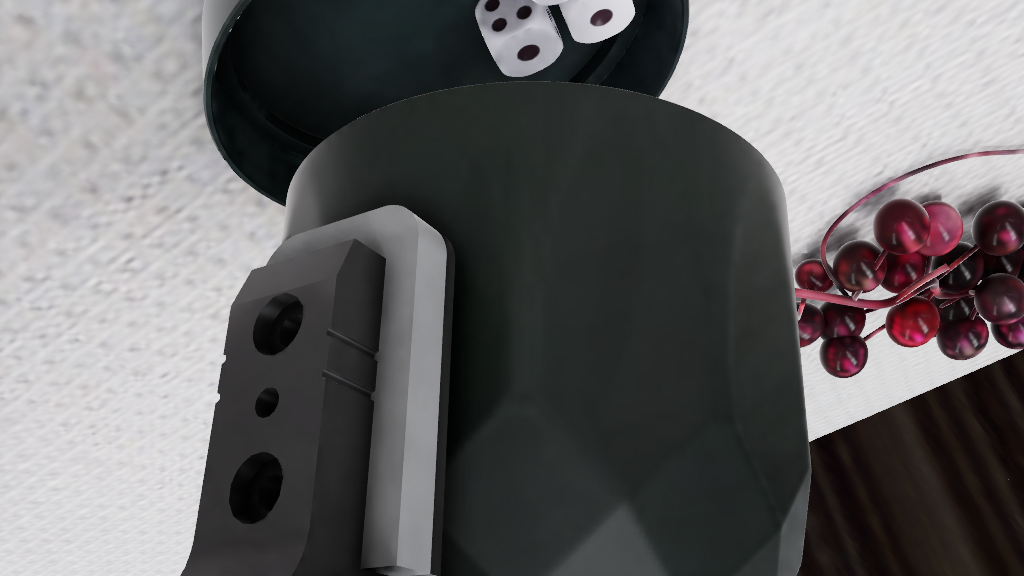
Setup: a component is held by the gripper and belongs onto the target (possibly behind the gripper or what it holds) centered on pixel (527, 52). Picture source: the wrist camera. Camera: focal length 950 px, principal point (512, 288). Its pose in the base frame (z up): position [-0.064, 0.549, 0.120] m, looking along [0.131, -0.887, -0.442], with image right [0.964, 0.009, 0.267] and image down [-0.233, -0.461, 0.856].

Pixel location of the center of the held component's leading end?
(534, 235)
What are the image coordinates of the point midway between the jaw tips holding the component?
(534, 347)
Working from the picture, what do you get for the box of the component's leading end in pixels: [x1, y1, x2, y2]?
[287, 80, 786, 332]
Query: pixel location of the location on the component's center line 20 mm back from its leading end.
(533, 357)
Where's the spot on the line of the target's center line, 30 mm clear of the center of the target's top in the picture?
(580, 196)
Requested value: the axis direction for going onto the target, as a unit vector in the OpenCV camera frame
[-0.27, -0.86, 0.44]
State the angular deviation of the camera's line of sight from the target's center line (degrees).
51
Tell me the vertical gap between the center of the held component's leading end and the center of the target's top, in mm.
35
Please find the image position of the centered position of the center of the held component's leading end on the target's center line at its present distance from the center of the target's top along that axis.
(590, 222)
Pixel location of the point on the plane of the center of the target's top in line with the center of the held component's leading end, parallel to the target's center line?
(477, 63)
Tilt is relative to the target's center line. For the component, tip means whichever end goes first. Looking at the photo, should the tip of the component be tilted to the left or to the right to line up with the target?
To the left.
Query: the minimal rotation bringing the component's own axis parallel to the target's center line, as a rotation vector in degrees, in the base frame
[-1, 17, 0]
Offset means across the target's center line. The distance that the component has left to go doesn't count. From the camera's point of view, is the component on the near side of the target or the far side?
The near side.
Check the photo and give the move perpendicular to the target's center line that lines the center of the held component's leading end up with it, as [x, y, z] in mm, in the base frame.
[8.9, 0.0, 0.0]
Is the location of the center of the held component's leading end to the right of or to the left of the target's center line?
Left
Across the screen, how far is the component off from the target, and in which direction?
9 mm to the left
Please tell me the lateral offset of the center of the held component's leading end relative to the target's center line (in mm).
9
